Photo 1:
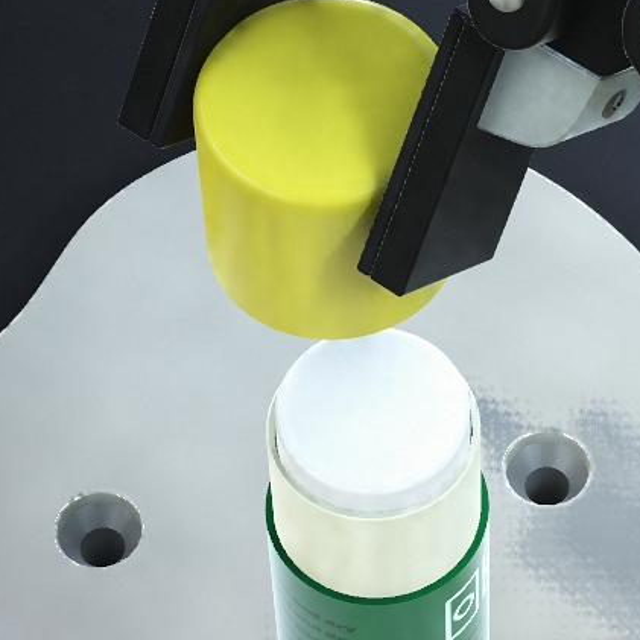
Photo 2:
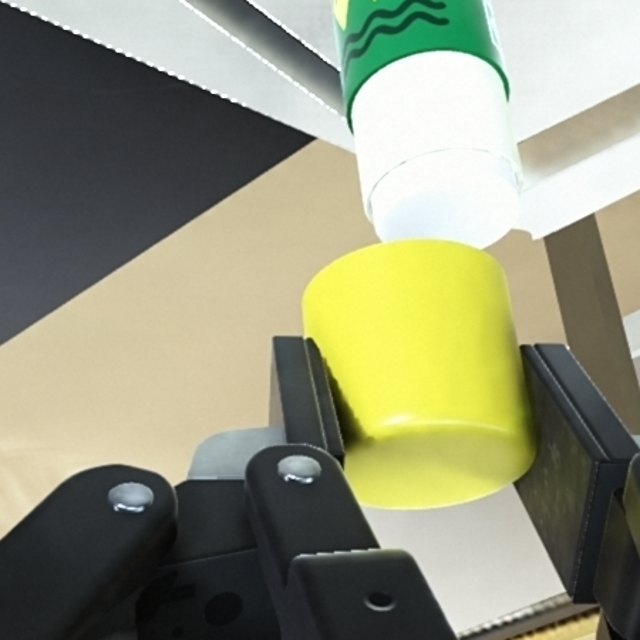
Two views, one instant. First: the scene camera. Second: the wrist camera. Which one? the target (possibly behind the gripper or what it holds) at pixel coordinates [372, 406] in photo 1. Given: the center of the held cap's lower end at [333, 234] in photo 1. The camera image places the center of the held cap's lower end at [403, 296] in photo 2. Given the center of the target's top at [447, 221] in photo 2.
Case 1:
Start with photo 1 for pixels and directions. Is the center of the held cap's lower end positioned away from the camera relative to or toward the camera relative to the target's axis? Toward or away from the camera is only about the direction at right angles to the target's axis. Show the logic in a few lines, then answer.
Photo 1: leading end at [333, 234], target at [372, 406]
Photo 2: leading end at [403, 296], target at [447, 221]
Let g be the gap along the axis, d the offset away from photo 1's camera, and s the offset to the right in photo 1
s ≈ -3.5 mm
In photo 1 it looks 21.4 mm out along the axis: 0.51 g + 0.86 d + 0.01 s = 21.4
In photo 2 it looks 10.0 mm out along the axis: 0.82 g - 0.52 d - 0.23 s = 10.0
Solving: g = 19.6 mm, d = 13.3 mm
Final answer: away
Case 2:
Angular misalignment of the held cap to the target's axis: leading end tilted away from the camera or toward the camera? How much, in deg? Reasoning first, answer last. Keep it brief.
If it were straight, the held cap would be seen about 34° from end-on
It's seen about 34° from end-on
Its tail end leans 34 - 34 = 0°
Final answer: 0°
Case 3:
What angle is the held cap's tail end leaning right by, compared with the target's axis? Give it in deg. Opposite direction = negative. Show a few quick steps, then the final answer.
Leading end at [333, 234]
20 mm back along its center line: [327, 140]
If it were straight, that would be at [327, 141]
The difference has a component of 0.6 px left
At about 8.44 px/mm, that's 0.6 / 8.44 = 0.1 mm
Its tail end leans asin(0.1 / 20) = 0° that way
Final answer: 0
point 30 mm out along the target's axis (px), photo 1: [365, 277]
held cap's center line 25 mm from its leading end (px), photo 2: [423, 443]
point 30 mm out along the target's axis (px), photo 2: [475, 377]
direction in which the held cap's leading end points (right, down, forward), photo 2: [-0.04, -0.87, 0.50]
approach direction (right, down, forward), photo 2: [-0.05, -0.87, 0.49]
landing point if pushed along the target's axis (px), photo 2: [388, 194]
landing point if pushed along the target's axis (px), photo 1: [338, 319]
